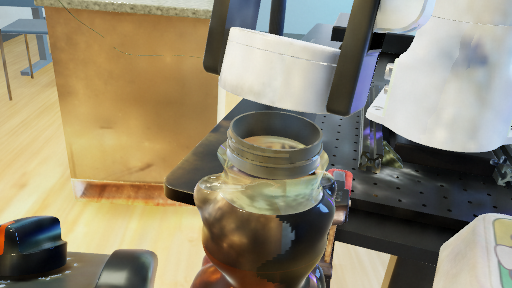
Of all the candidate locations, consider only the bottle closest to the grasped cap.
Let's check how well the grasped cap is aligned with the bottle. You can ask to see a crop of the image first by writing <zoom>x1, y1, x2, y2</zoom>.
<zoom>170, 30, 340, 200</zoom>
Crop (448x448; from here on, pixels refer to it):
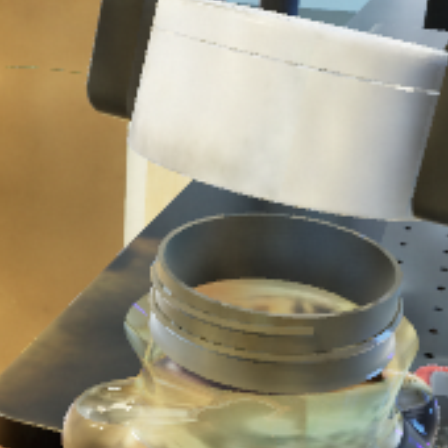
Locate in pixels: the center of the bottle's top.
[279, 259]
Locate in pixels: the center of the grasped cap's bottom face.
[284, 174]
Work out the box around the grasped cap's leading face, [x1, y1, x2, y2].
[127, 134, 440, 221]
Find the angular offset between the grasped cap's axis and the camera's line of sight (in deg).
81°
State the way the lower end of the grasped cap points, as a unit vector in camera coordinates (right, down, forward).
[-0.21, 0.94, 0.28]
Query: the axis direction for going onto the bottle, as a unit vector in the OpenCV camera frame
[-0.08, 0.89, 0.45]
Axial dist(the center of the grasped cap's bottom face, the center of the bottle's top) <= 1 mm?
No
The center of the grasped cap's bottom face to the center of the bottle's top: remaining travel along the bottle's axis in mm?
12.7 mm
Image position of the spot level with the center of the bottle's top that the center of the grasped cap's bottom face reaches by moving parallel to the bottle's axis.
[274, 263]
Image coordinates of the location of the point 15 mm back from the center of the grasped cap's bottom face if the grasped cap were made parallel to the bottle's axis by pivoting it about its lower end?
[296, 58]
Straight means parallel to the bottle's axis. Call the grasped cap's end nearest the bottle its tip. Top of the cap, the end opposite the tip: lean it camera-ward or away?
Camera-ward
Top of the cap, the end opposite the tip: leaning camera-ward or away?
Away
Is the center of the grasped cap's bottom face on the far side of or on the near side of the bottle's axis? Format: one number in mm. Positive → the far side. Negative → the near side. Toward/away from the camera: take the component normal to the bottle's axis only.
-1.5
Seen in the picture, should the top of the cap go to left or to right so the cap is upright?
left
